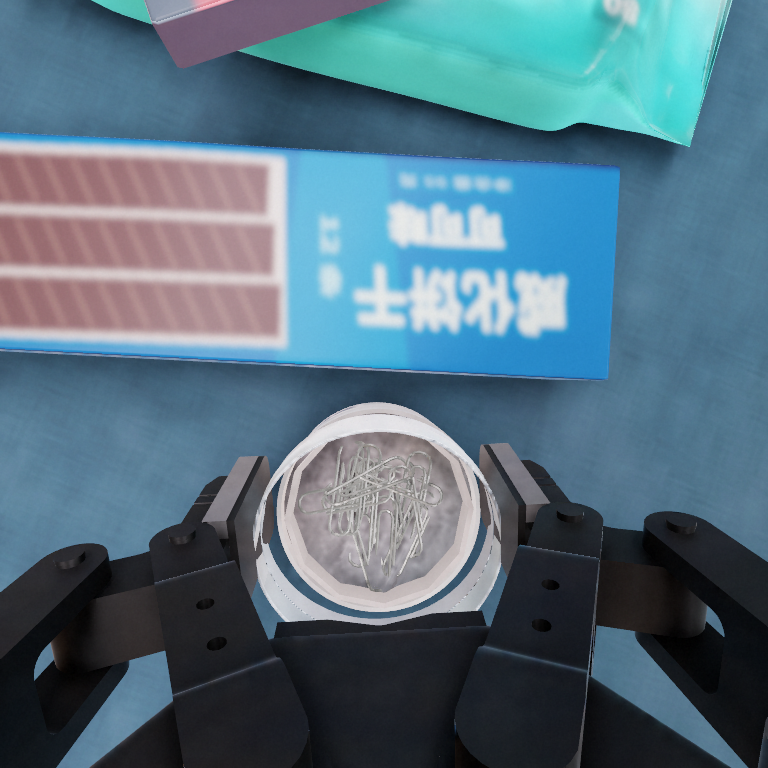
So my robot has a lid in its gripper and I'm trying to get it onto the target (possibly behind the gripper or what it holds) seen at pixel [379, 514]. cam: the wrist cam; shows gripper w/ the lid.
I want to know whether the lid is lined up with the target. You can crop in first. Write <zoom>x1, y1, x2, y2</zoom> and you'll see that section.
<zoom>150, 348, 570, 768</zoom>
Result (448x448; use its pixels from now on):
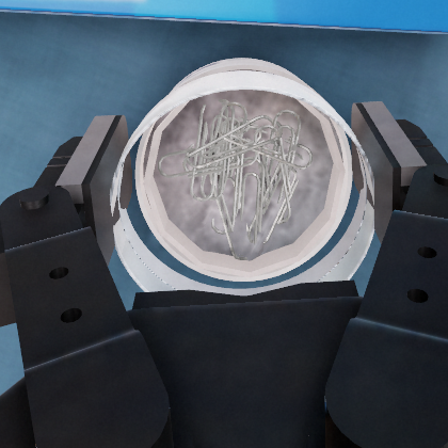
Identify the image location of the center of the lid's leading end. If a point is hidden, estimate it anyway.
(242, 184)
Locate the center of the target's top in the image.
(245, 177)
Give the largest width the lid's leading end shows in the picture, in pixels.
239
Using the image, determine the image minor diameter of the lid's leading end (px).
217
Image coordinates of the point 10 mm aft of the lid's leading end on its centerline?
(243, 206)
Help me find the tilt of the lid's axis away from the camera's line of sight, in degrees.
27.6
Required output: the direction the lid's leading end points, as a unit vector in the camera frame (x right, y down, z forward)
[-0.04, -0.24, 0.97]
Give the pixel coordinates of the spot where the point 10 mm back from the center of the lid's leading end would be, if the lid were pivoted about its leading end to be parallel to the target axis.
(243, 196)
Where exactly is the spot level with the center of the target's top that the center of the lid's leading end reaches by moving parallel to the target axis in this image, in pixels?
(241, 177)
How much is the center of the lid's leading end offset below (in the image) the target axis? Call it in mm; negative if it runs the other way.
0.0
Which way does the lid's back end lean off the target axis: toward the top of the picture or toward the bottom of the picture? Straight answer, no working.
Down
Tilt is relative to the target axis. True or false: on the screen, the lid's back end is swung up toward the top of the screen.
False
